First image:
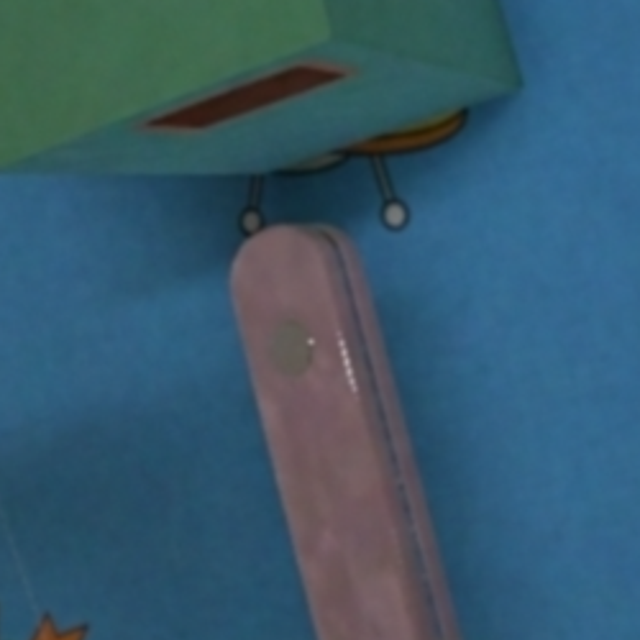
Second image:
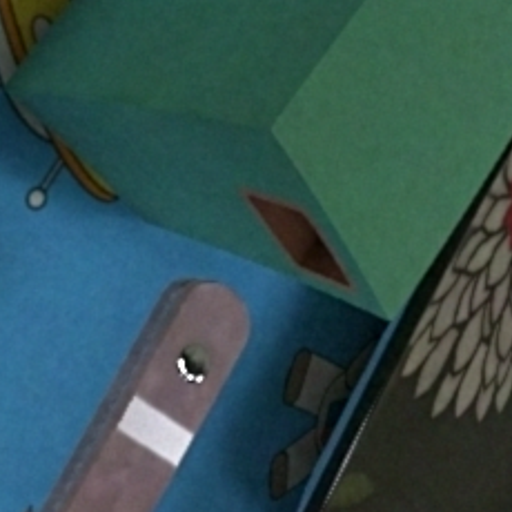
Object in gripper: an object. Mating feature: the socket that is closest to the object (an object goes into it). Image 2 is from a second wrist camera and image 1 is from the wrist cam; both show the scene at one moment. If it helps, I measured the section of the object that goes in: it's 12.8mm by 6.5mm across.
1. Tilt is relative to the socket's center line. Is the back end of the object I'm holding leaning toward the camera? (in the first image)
Yes.

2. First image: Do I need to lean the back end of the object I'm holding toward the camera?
No.

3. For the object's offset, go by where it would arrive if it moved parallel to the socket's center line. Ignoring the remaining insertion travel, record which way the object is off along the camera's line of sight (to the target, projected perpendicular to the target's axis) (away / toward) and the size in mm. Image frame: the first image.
Away, 6 mm

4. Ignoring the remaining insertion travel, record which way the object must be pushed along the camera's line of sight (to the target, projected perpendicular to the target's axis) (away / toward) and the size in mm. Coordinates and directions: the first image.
Toward, 6 mm
